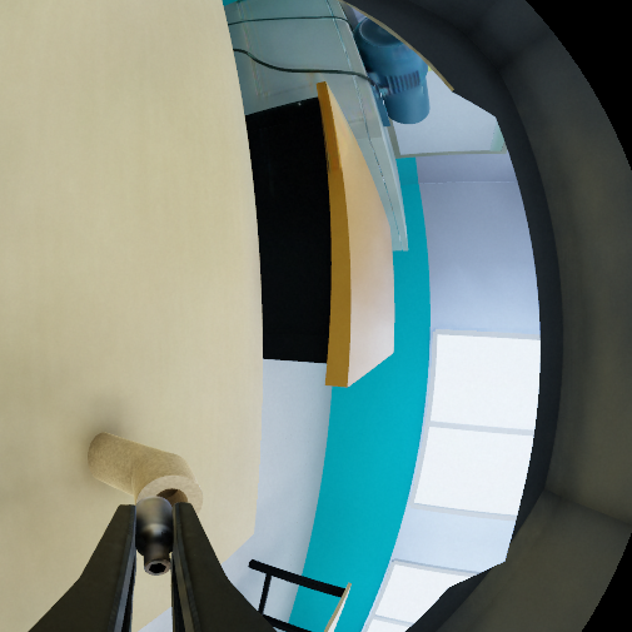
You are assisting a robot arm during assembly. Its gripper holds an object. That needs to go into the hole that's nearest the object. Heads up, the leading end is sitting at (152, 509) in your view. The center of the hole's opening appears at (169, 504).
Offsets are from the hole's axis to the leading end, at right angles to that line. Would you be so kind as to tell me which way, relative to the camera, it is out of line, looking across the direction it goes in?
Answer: Toward the camera
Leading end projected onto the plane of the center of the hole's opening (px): (147, 486)

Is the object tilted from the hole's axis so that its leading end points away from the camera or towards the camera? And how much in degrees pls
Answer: 6° towards

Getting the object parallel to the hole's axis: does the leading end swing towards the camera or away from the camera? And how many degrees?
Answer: 6° away
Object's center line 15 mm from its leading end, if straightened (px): (159, 540)

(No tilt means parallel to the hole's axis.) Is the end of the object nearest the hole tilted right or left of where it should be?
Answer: right
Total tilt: 8°
